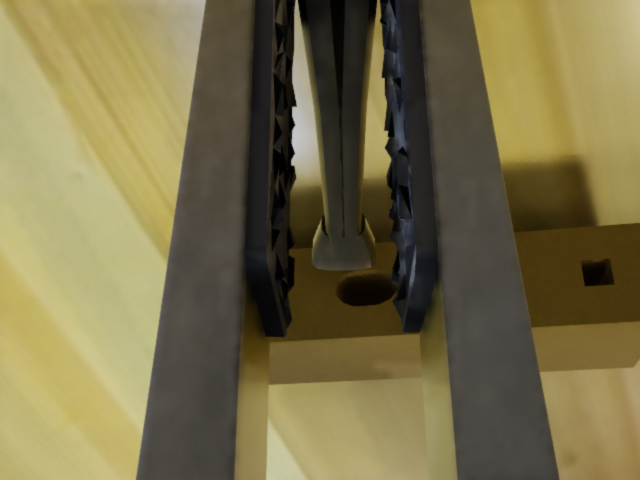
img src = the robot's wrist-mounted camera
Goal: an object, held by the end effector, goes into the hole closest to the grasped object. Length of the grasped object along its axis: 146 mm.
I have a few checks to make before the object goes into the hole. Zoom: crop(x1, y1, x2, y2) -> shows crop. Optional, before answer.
crop(190, 120, 530, 460)
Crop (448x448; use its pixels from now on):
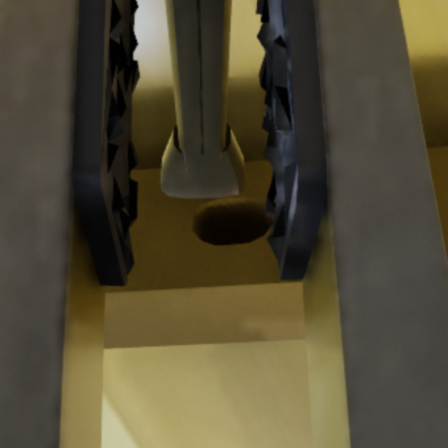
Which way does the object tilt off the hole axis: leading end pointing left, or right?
Left
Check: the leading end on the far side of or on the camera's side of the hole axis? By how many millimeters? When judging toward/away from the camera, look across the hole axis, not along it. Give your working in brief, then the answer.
Leading end at (203, 188), hole at (232, 221)
Gap along the axis ≈ 25.9 mm
Pushed straight in, it lands at (224, 245)
Its miss has a component of 20.5 px towards the camera
Scale that way ≈ 5.19 px/mm
Offset = 20.5 / 5.19 = 3.9 mm
So: 3.9 mm to the camera's side
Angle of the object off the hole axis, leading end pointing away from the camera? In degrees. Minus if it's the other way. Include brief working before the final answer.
Leading end at (203, 188)
30 mm back along its center line: (200, 54)
If it were straight, that would be at (169, 95)
The difference has a component of 32.6 px away from the camera
At about 6.58 px/mm, that's 32.6 / 6.58 = 5.0 mm
Its rear end leans asin(5.0 / 30) = 10° that way, so its leading end points towards the camera
So: -10
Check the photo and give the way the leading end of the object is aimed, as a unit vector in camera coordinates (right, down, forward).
[0.04, 0.61, 0.79]
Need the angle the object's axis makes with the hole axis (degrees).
14
